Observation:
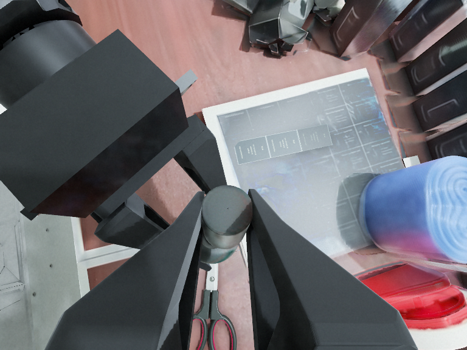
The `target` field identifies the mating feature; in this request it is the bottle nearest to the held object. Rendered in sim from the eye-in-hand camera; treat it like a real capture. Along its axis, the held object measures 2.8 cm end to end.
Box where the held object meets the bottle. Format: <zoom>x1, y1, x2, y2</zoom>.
<zoom>170, 180, 270, 280</zoom>
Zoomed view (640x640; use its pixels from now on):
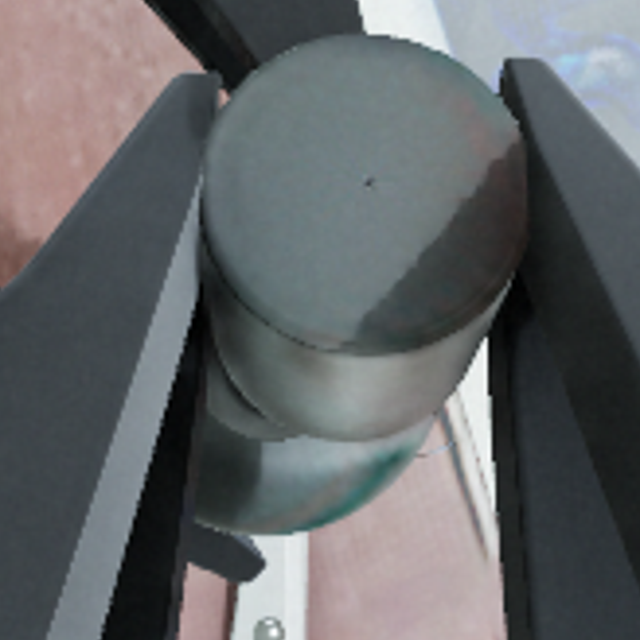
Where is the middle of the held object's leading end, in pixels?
(348, 305)
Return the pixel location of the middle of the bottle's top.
(277, 362)
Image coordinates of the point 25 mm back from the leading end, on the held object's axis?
(364, 200)
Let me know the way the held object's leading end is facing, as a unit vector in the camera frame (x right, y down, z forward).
[-0.07, 0.45, 0.89]
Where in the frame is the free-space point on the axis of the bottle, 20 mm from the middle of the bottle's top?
(280, 377)
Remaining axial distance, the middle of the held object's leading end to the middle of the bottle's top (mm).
Hard to tell from nearly end-on: about 0 to 14 mm. A side view would help.
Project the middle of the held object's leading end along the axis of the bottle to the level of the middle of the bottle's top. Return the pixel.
(344, 304)
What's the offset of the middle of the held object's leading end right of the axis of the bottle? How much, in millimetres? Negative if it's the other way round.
+5
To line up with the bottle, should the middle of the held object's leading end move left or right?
left
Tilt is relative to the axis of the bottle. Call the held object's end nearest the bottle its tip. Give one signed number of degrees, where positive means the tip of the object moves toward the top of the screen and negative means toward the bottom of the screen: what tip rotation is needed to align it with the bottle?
16.0
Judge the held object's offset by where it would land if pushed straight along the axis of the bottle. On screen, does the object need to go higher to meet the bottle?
No
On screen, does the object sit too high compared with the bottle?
Yes
